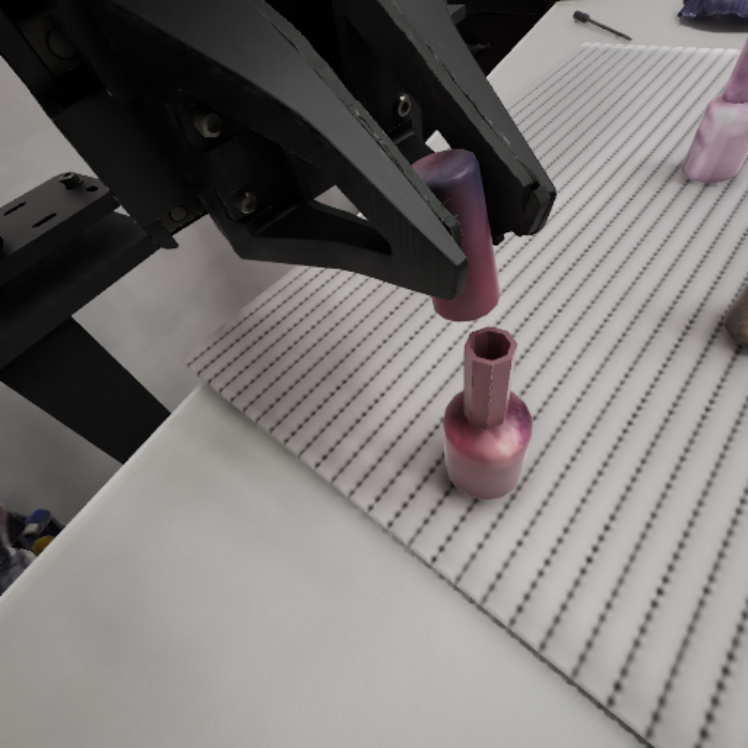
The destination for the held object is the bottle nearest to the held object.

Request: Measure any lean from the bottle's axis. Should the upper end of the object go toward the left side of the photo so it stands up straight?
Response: No

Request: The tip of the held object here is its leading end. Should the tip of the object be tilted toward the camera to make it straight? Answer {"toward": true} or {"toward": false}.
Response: {"toward": false}

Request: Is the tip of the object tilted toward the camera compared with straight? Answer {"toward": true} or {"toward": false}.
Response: {"toward": true}

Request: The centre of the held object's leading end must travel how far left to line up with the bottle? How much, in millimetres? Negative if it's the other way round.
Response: -6.1

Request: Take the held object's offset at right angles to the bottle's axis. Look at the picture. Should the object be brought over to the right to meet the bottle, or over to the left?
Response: right

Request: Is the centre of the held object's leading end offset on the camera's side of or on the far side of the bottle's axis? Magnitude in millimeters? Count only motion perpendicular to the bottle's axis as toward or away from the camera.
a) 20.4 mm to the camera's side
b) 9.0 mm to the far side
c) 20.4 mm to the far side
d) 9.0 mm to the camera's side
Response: b

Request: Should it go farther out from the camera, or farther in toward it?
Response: Farther in toward the camera, 9.0 mm.

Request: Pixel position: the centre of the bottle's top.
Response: [490, 345]

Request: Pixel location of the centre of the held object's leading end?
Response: [466, 301]

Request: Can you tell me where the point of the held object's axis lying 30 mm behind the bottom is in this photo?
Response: [441, 184]

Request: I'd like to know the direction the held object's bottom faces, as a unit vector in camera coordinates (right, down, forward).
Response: [0.32, 0.63, 0.71]

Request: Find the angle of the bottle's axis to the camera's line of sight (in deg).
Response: 41.1 degrees

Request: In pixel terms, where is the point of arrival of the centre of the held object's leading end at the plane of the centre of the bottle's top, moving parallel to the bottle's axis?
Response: [466, 318]

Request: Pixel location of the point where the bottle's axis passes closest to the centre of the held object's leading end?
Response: [491, 328]
